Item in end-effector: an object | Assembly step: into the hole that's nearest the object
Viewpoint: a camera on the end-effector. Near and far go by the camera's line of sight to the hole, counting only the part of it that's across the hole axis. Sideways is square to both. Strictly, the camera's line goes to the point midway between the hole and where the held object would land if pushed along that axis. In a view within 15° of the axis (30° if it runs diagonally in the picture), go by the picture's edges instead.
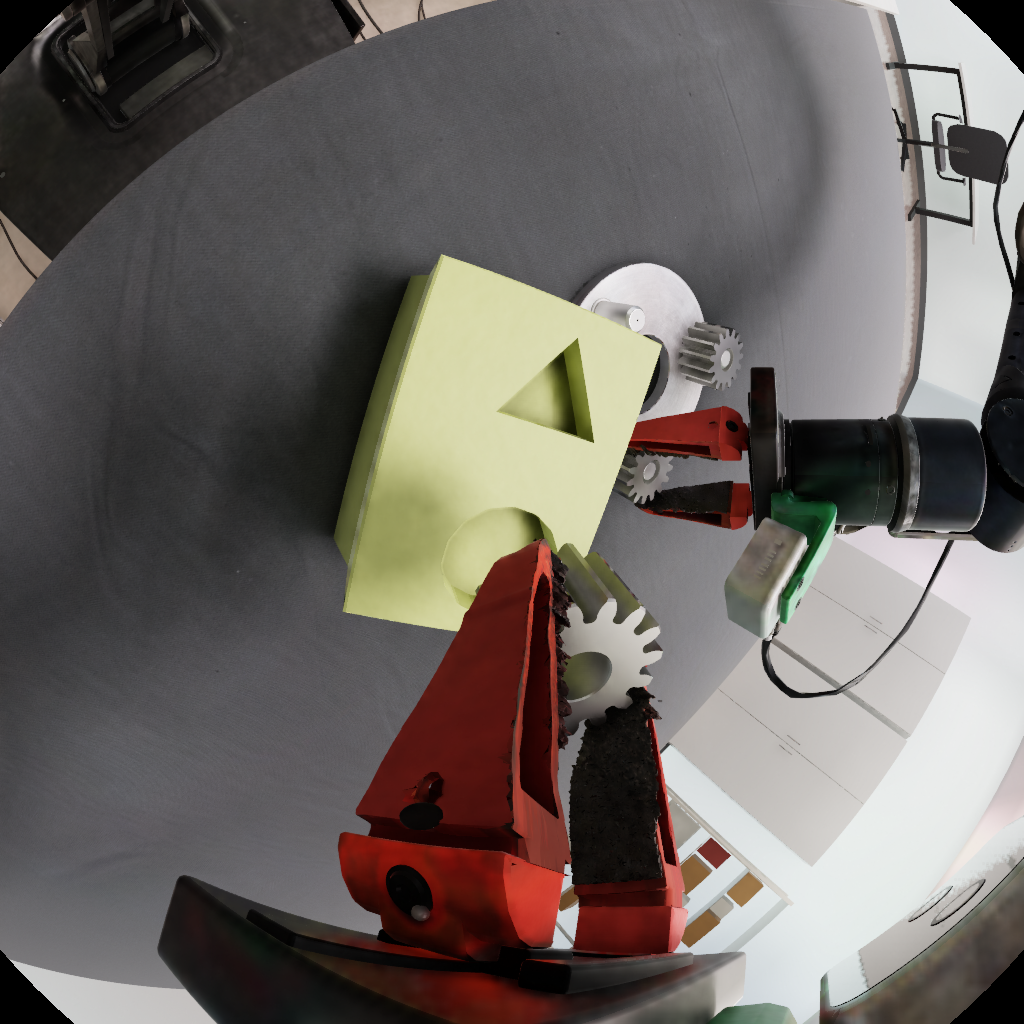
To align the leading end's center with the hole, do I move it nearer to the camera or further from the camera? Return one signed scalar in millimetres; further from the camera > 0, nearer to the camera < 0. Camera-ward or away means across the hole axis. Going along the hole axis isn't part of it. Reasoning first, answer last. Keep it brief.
Leading end at (545, 613), hole at (501, 564)
Gap along the axis ≈ 48.3 mm
Pushed straight in, it lands at (500, 543)
Its miss has a component of 17.5 px nearer to the camera
Scale that way ≈ 2.48 px/mm
Offset = 17.5 / 2.48 = 7.1 mm
Answer: 7.1
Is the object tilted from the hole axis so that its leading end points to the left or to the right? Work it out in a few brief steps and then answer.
Leading end at (545, 613)
20 mm back along its center line: (571, 663)
If it were straight, that would be at (574, 657)
The difference has a component of 5.0 px to the left
At about 4.37 px/mm, that's 5.0 / 4.37 = 1.1 mm
Its rear end leans asin(1.1 / 20) = 3° that way, so its leading end points to the right
Answer: Right
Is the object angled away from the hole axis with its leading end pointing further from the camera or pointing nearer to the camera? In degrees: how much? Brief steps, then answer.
If it were straight, the object would be seen about 37° from end-on
It's seen about 41° from end-on
Its rear end leans 41 - 37 = 4° further from the camera, so its leading end points nearer to the camera
Answer: Nearer, 4°
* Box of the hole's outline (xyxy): [441, 507, 557, 615]
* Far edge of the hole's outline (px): (527, 605)
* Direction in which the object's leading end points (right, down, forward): [-0.25, -0.40, 0.88]
